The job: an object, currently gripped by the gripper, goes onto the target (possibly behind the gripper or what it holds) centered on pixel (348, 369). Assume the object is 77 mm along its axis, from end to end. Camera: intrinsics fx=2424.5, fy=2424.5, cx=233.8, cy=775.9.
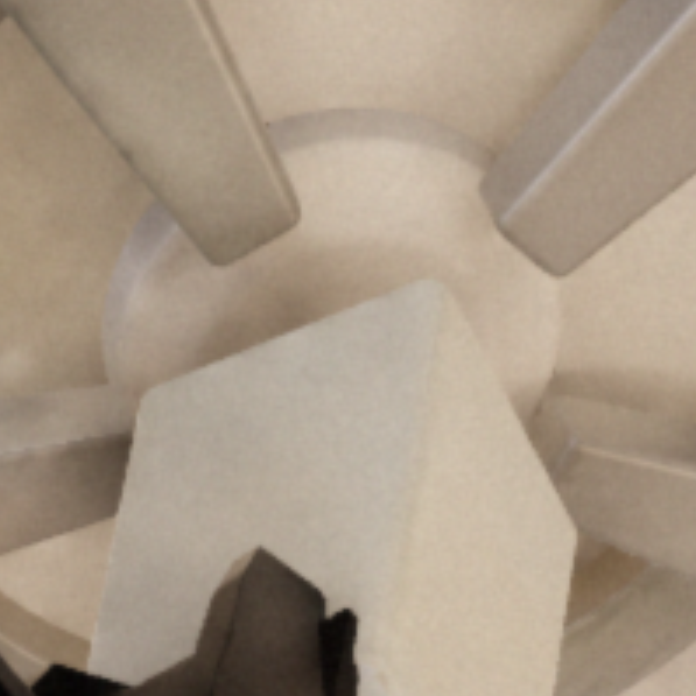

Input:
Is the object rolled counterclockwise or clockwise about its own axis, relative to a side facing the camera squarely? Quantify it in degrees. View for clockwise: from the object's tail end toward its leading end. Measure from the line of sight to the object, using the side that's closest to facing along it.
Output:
counterclockwise, 35 degrees

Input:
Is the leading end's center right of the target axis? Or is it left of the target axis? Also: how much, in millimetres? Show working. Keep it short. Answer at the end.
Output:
Leading end at (360, 468), target at (348, 369)
Gap along the axis ≈ 18.7 mm
Pushed straight on, it lands at (325, 366)
Its miss has a component of 21.6 px left
Scale that way ≈ 9.59 px/mm
Offset = 21.6 / 9.59 = 2.3 mm
Answer: left, 2.3 mm

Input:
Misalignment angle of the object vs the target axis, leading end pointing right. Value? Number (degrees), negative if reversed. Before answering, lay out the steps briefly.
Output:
Leading end at (360, 468)
20 mm back along its center line: (339, 588)
If it were straight, that would be at (403, 590)
The difference has a component of 59.3 px left
At about 10.8 px/mm, that's 59.3 / 10.8 = 5.5 mm
Its tail end leans asin(5.5 / 20) = 16° that way, so its leading end points right
Answer: 16

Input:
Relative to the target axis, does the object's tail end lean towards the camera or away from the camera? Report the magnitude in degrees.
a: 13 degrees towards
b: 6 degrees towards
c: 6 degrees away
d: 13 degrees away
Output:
b
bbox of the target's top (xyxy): [181, 216, 511, 509]
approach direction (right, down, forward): [-0.16, -0.66, 0.73]
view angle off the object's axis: 34 degrees
